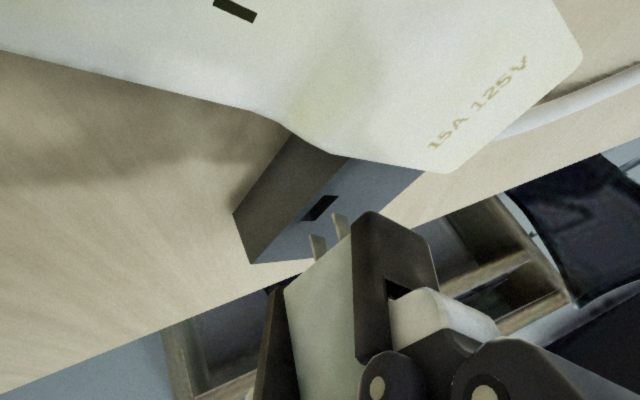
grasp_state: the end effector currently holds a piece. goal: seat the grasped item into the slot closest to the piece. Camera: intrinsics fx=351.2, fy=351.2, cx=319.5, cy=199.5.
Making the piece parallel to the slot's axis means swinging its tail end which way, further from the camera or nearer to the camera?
Further

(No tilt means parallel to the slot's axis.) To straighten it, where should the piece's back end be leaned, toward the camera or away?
It should be leaned away from the camera.

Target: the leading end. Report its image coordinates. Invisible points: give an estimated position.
(327,225)

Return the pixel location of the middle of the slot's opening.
(319,208)

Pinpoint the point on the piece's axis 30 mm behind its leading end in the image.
(349,311)

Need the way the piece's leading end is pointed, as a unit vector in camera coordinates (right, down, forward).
[-0.20, -0.76, 0.61]

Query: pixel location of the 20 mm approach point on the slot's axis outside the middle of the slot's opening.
(344,259)

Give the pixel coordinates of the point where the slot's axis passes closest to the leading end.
(328,226)

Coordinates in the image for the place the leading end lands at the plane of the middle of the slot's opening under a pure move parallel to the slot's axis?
(318,207)

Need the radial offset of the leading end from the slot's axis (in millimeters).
0.9 mm
